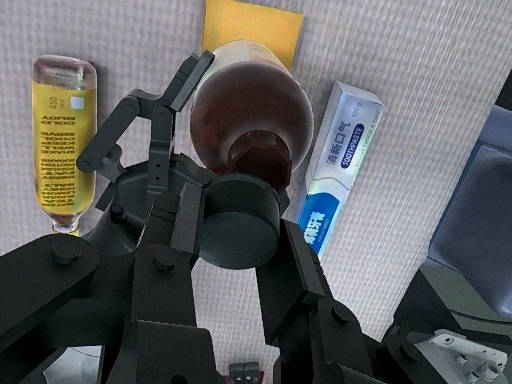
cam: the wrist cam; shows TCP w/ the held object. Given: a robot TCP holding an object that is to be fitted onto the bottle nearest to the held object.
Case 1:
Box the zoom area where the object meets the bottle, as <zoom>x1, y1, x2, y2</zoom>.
<zoom>150, 80, 320, 250</zoom>
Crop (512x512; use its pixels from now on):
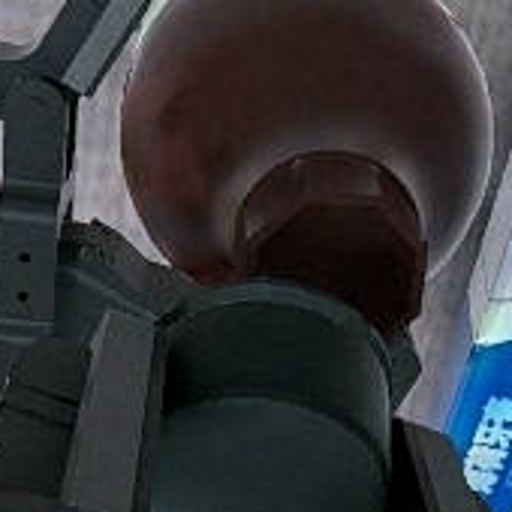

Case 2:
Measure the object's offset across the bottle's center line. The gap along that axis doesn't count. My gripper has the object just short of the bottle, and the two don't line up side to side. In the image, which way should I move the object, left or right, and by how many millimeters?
Right, 9.9 mm

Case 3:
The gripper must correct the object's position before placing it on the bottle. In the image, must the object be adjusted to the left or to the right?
To the right

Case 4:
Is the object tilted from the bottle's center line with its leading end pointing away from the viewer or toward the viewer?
toward

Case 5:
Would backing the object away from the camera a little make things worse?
Yes

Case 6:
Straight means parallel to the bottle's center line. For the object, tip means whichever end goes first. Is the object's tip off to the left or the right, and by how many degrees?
The right, 8°

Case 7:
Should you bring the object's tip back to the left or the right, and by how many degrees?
The left, 8°

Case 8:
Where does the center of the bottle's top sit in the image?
[335, 278]

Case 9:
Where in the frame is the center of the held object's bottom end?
[265, 378]

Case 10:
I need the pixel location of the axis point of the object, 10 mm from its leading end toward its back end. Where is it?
[259, 440]

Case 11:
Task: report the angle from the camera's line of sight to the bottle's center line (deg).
26

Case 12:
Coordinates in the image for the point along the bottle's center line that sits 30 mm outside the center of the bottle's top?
[363, 407]

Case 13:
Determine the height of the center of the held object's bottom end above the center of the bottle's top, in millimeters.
10.2

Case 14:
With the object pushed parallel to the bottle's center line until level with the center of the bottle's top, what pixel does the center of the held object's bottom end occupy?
[263, 337]

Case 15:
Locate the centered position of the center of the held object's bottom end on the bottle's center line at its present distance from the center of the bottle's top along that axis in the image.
[343, 316]
